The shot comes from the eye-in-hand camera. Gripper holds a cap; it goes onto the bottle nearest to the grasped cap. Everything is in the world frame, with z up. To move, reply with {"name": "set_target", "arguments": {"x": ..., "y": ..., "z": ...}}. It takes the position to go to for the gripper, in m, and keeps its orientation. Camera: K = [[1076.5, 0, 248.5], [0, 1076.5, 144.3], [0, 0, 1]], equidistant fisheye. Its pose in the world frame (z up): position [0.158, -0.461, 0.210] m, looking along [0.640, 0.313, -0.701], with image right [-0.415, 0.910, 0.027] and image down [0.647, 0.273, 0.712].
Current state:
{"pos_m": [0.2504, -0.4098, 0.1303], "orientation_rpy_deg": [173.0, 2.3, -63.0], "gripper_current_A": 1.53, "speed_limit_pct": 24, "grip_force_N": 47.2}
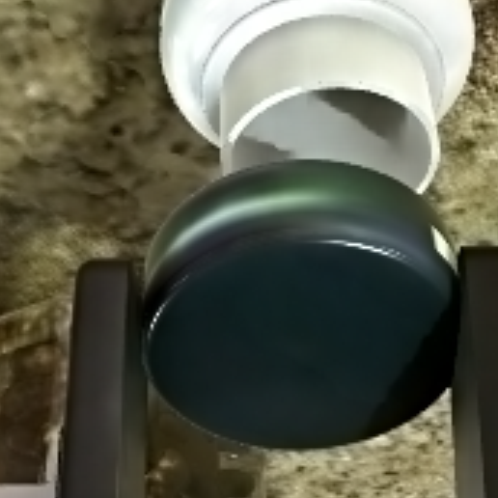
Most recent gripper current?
1.53 A
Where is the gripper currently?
[0.2504, -0.4098, 0.1303]
